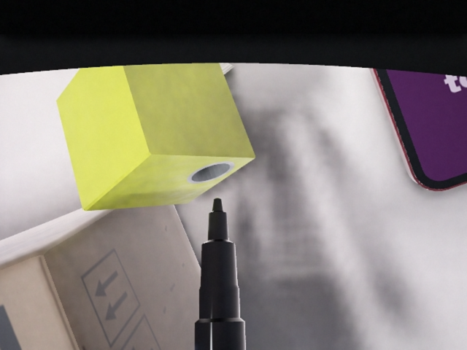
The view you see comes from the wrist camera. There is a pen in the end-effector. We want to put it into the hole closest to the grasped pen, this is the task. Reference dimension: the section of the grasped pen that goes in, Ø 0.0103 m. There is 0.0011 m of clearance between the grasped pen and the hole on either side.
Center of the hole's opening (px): (211, 172)
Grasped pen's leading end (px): (217, 196)
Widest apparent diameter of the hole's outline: 40 px
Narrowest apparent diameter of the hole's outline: 13 px
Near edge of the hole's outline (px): (208, 166)
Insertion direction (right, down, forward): [-0.33, -0.90, 0.29]
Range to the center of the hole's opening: 13.1 cm
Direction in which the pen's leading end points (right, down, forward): [-0.03, -0.94, 0.33]
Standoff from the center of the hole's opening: 0.67 cm
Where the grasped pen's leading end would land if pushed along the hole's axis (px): (210, 177)
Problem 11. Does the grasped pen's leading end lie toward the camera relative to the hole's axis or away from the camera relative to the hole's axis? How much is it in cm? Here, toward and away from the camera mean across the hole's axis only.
0.40 cm away
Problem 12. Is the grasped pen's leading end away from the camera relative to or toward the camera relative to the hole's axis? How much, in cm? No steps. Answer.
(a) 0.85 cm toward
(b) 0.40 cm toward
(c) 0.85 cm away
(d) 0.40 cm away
d
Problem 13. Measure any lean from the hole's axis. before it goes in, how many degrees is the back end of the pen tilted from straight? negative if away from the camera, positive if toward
+2°
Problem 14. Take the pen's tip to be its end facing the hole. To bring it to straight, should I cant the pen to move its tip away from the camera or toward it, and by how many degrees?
Tip toward the camera, 2°
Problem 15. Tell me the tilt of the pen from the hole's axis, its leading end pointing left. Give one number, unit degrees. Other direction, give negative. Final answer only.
-17
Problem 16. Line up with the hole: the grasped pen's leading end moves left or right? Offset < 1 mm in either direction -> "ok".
ok
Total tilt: 18°
